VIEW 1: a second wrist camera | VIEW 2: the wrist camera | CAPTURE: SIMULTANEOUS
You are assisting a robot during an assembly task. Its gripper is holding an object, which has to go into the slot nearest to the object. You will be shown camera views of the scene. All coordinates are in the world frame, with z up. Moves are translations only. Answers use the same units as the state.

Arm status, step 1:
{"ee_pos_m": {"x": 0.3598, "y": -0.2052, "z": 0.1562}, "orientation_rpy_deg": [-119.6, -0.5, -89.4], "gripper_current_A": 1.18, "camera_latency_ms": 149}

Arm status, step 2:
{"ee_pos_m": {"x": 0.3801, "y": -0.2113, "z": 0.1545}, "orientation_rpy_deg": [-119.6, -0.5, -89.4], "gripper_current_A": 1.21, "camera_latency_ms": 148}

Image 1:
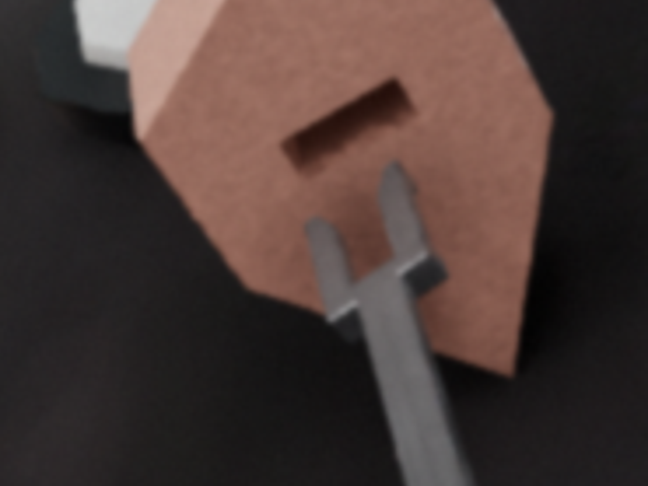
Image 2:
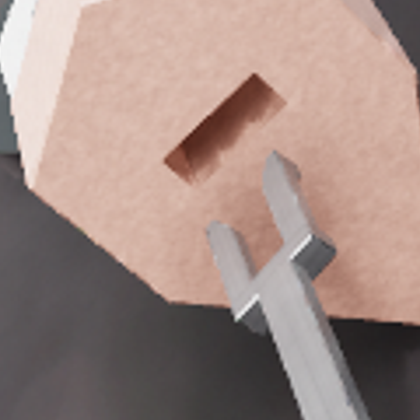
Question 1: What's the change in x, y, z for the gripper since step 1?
{"x": 0.0203, "y": -0.0061, "z": -0.0017}

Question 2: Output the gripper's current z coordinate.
0.1545

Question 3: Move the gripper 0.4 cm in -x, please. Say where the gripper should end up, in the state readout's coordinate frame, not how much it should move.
{"x": 0.3761, "y": -0.2113, "z": 0.1545}
